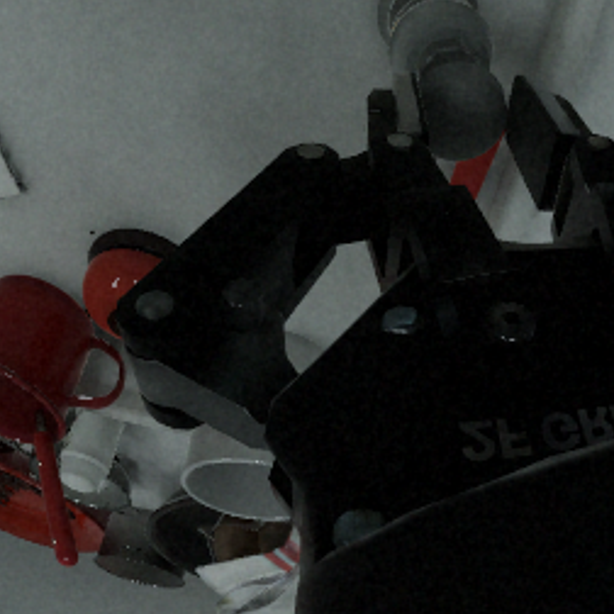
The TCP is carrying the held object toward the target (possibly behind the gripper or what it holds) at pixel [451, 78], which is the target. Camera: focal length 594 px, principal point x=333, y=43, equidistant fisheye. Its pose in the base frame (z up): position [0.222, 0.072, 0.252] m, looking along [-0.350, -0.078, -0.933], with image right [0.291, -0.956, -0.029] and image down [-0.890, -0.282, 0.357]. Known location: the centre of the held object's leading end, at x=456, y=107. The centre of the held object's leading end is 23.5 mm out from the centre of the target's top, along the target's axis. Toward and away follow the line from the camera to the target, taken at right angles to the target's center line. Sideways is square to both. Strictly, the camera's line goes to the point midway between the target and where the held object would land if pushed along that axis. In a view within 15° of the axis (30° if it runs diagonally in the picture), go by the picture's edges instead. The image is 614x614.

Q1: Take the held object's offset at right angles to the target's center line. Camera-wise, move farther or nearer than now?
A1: Farther

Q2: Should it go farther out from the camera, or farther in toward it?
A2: Farther out from the camera, 1.6 mm.
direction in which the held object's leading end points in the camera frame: [0.02, -0.37, 0.93]

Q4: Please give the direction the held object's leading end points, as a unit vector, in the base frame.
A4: [0.01, 0.01, -1.00]
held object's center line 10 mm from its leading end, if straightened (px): x=461, y=124
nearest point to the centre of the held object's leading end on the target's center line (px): x=463, y=110
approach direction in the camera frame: [0.03, -0.36, 0.93]

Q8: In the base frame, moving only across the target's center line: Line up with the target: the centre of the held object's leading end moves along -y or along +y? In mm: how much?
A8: -y, 2.4 mm

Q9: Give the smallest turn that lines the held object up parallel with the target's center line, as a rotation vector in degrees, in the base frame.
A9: [-1, 0, 0]
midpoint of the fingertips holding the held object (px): x=461, y=105
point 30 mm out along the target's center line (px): x=467, y=120
